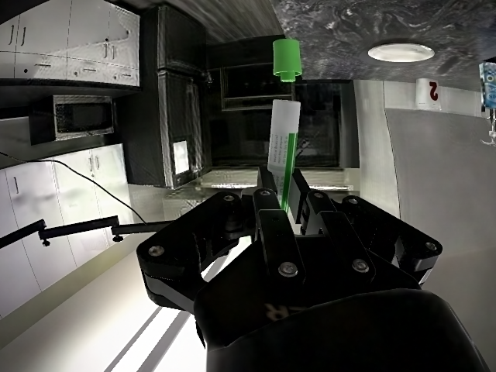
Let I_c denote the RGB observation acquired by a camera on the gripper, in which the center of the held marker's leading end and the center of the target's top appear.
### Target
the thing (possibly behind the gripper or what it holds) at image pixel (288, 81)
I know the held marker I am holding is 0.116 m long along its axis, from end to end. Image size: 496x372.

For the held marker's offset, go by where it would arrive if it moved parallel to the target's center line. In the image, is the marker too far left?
Yes
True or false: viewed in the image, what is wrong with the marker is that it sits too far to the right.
False
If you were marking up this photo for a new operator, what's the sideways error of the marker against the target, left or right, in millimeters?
Left, 1.3 mm
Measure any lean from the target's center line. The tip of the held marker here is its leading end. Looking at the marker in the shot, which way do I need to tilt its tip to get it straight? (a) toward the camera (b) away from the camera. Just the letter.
b
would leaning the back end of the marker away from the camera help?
no
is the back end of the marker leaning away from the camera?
yes
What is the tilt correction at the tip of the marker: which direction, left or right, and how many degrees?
Left, 7°
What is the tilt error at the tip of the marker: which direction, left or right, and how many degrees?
Right, 7°
